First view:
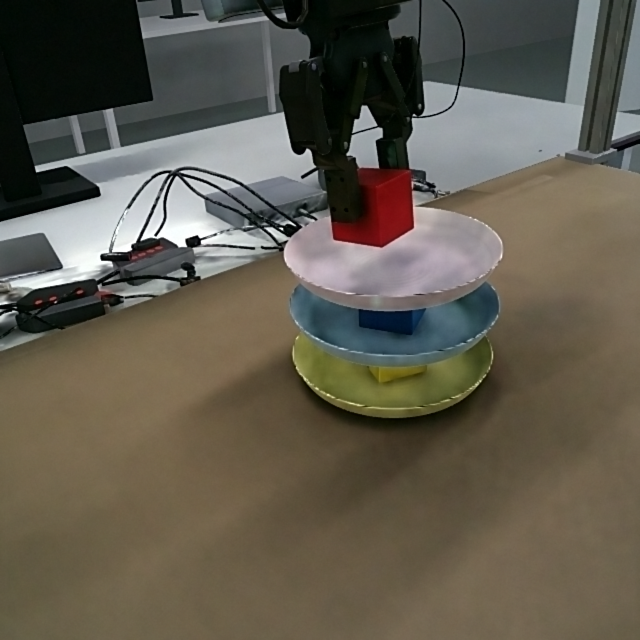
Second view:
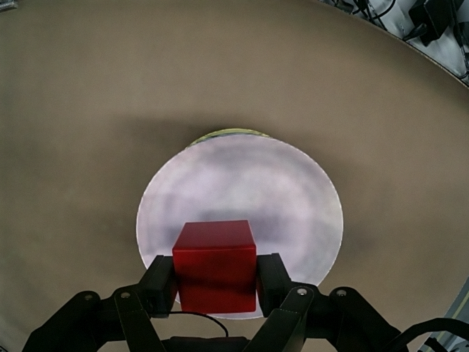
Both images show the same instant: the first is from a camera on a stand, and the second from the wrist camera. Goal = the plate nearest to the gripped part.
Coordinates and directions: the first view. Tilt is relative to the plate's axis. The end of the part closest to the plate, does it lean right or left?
It leans right.
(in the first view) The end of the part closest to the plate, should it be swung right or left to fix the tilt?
It should be swung left.
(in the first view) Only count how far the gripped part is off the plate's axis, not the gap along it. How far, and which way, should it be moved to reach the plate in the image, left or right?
13.9 mm right
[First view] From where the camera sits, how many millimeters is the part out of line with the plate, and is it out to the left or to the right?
13.9 mm, to the left
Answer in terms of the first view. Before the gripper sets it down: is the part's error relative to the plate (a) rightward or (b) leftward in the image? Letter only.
b
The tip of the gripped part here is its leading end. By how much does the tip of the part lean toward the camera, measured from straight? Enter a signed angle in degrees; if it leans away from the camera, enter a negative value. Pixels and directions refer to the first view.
4.1°
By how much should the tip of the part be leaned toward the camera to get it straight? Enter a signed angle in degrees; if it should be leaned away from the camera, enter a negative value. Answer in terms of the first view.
-4.1°
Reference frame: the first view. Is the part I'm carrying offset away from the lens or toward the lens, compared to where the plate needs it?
It's offset toward the lens.
